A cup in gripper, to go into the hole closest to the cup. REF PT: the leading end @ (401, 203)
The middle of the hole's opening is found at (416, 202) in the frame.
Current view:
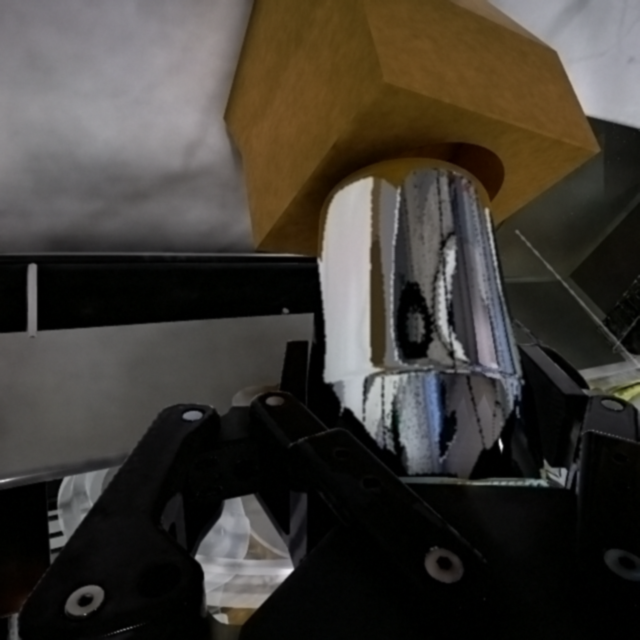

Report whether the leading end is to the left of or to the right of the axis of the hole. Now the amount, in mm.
left, 5.0 mm
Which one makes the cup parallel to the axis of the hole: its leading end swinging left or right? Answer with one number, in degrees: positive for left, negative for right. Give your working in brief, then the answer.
Leading end at (401, 203)
50 mm back along its center line: (410, 338)
If it were straight, that would be at (437, 336)
The difference has a component of 26.5 px left
At about 3.2 px/mm, that's 26.5 / 3.2 = 8.3 mm
Its back end leans asin(8.3 / 50) = 10° that way, so its leading end points right
Final answer: 10
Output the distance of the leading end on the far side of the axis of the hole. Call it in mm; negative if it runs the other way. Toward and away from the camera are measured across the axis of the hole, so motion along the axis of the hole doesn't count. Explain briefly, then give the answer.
Leading end at (401, 203), hole at (416, 202)
Gap along the axis ≈ 5.3 mm
Pushed straight in, it lands at (398, 191)
Its miss has a component of 16.1 px to the near side
Scale that way ≈ 1.45 px/mm
Offset = 16.1 / 1.45 = 11.1 mm
Final answer: -11.1
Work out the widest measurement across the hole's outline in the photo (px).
181 px
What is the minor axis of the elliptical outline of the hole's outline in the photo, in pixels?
91 px
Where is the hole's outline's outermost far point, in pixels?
(425, 240)
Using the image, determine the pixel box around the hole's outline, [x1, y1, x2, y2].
[331, 142, 504, 246]
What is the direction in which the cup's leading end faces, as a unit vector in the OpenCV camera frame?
[0.01, -0.94, 0.35]
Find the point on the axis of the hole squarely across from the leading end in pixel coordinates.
(419, 214)
